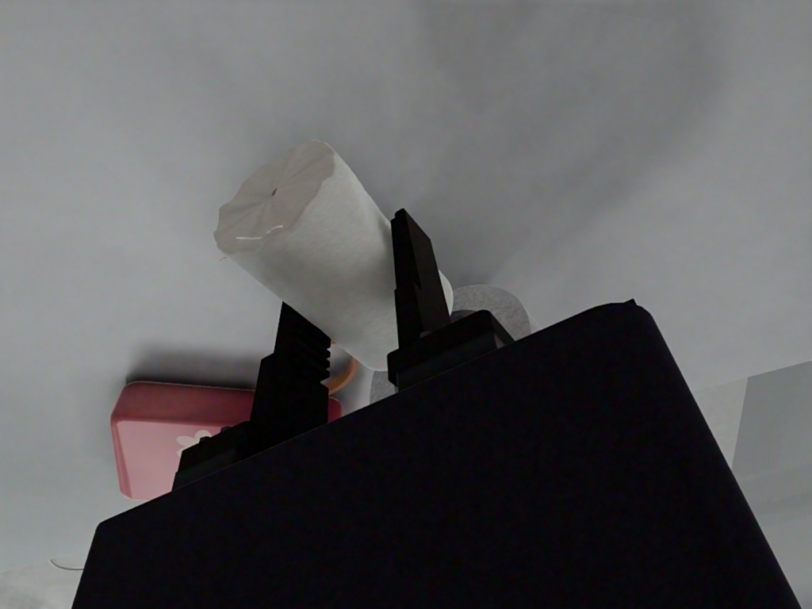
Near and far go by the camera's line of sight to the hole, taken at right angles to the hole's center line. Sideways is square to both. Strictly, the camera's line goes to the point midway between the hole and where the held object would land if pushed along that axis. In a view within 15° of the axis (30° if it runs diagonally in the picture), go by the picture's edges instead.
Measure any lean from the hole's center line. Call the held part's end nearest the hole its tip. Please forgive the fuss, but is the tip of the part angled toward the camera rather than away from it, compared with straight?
No

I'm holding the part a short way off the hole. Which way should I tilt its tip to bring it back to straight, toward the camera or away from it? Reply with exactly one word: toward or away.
toward

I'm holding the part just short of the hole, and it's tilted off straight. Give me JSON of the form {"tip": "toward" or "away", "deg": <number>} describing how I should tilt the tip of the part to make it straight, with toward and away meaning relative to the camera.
{"tip": "toward", "deg": 5}
